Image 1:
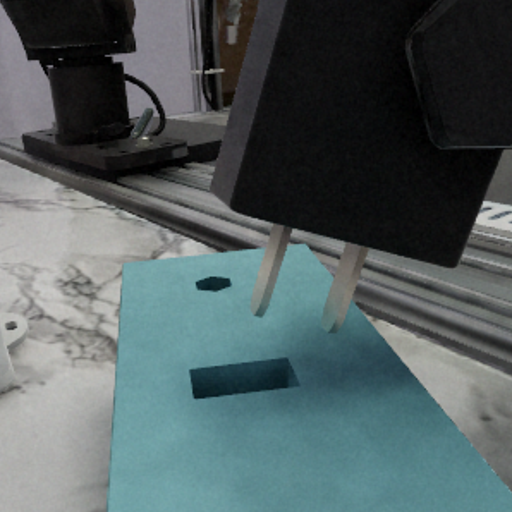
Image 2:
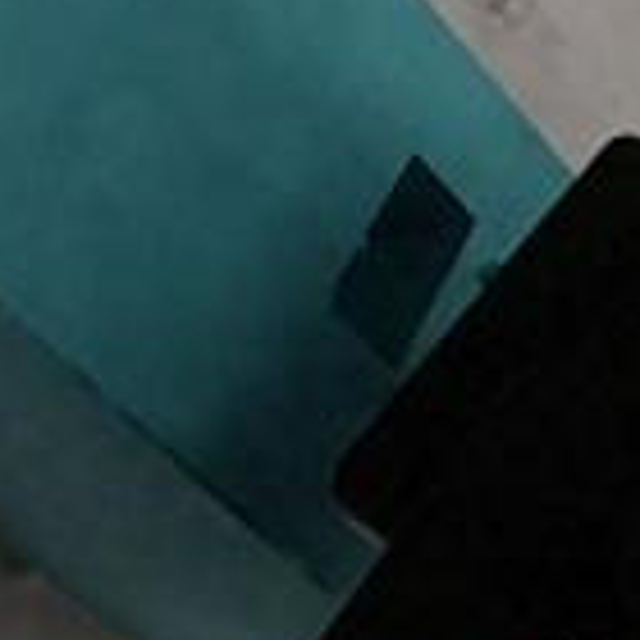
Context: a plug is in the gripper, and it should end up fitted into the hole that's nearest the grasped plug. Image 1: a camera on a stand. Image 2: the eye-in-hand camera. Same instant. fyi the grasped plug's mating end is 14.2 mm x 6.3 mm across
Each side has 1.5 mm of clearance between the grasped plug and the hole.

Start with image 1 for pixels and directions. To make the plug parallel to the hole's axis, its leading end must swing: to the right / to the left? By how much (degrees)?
right, 19 degrees

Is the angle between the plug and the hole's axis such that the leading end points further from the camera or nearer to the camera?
nearer

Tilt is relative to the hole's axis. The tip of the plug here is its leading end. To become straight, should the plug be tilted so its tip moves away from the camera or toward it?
It should be tilted so its tip moves away from the camera.

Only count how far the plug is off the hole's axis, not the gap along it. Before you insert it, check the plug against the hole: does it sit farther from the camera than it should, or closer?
Farther

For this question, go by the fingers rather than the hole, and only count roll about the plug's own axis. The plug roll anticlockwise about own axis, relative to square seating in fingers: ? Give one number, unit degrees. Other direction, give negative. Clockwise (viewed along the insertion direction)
1

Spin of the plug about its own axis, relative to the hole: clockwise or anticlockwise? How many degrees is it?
anticlockwise, 1 degree

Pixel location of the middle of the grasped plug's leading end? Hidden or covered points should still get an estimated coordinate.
[292, 322]

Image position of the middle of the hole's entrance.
[242, 377]

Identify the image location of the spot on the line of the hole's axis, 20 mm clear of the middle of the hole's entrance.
[236, 264]

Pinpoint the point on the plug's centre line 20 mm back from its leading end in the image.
[331, 202]

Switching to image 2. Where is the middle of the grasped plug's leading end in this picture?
[440, 342]

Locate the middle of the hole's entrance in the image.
[405, 259]

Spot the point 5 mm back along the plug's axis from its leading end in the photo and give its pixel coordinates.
[476, 359]

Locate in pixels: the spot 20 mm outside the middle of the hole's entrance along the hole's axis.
[577, 230]

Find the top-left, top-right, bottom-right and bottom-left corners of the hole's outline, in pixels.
[414, 150], [478, 220], [395, 372], [325, 302]

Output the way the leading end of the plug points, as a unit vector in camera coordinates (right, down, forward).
[-0.67, -0.22, 0.71]

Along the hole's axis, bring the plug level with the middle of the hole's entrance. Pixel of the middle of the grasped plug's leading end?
[371, 351]

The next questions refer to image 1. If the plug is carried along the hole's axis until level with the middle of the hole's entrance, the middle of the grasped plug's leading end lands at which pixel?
[292, 366]
